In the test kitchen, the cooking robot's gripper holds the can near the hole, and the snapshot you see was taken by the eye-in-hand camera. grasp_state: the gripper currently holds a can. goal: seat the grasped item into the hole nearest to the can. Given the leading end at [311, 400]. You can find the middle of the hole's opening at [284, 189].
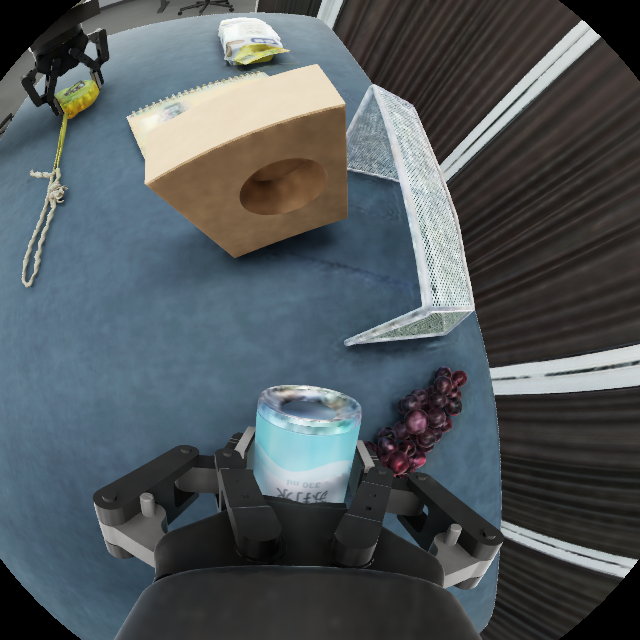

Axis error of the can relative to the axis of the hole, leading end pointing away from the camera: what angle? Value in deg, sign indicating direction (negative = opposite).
-12
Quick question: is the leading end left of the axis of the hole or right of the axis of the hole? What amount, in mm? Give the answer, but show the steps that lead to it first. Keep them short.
Leading end at [311, 400], hole at [284, 189]
Gap along the axis ≈ 122.8 mm
Pushed straight in, it lands at [251, 201]
Its miss has a component of 34.7 px left
Scale that way ≈ 1.62 px/mm
Offset = 34.7 / 1.62 = 21.4 mm
Answer: 21.4 mm left
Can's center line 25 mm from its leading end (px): [305, 441]
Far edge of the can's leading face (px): [313, 385]
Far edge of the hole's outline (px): [288, 211]
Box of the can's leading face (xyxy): [259, 384, 362, 422]
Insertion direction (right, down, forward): [-0.31, -0.94, 0.13]
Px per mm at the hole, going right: 1.6
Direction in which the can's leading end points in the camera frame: [0.13, -0.99, -0.05]
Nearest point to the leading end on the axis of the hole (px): [350, 388]
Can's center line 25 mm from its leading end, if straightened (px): [325, 443]
